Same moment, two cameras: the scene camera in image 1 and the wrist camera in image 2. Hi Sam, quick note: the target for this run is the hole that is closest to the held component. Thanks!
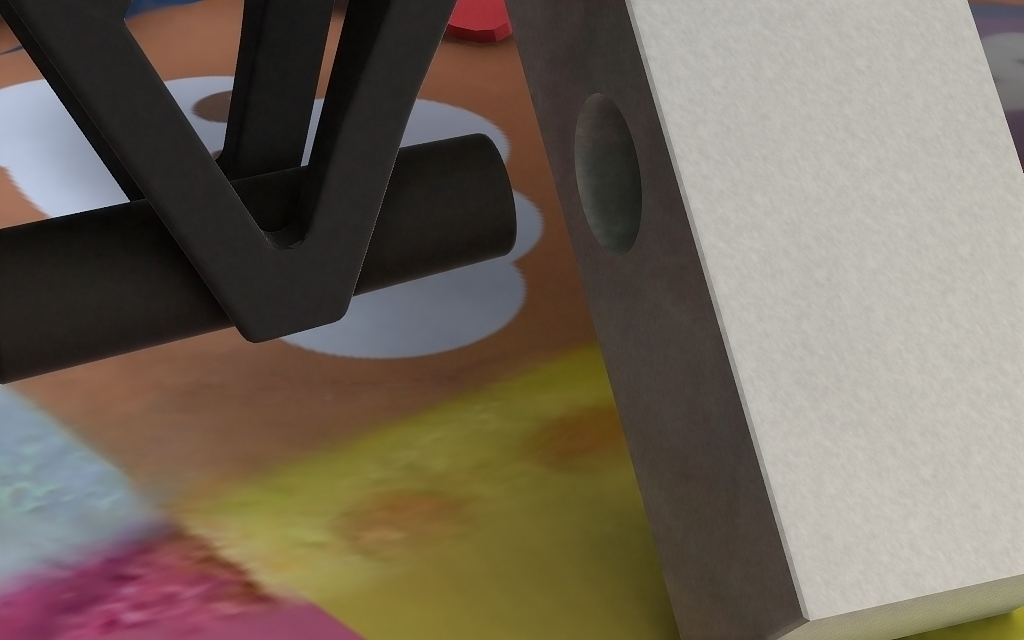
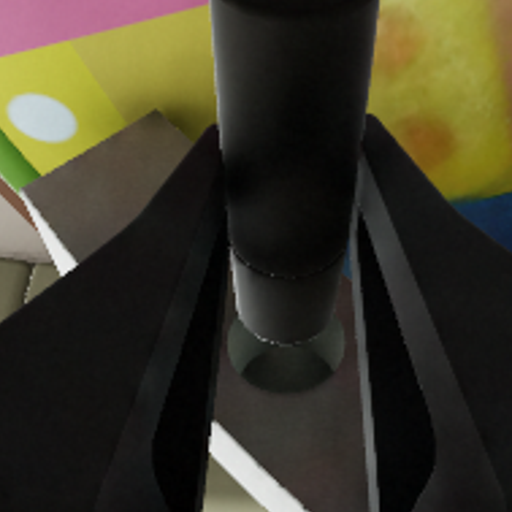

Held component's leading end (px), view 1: x=496, y=193
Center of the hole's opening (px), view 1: x=607, y=175
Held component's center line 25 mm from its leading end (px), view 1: x=329, y=231
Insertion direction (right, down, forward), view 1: [0.93, -0.16, 0.35]
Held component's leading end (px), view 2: x=286, y=305
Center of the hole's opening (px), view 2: x=286, y=341
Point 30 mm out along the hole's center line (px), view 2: x=284, y=275
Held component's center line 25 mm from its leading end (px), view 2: x=288, y=227
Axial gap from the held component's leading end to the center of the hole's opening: 17.2 mm
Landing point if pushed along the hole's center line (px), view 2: x=287, y=340
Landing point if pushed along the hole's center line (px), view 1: x=606, y=176
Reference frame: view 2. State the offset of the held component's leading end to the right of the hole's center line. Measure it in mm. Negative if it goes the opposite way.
0.2
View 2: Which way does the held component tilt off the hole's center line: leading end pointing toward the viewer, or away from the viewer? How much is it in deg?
Toward, 5.2 degrees
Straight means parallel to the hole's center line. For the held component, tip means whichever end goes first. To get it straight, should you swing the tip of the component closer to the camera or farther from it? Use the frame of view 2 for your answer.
farther
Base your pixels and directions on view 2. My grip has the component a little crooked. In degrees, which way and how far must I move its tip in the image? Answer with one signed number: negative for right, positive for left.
-1.7°
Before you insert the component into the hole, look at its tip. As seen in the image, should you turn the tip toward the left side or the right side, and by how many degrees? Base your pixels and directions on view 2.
The right side, 1.7 degrees
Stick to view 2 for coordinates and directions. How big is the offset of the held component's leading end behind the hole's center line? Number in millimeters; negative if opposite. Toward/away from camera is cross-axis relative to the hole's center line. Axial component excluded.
0.3
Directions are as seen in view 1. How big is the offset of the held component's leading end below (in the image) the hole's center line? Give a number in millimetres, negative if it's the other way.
0.2
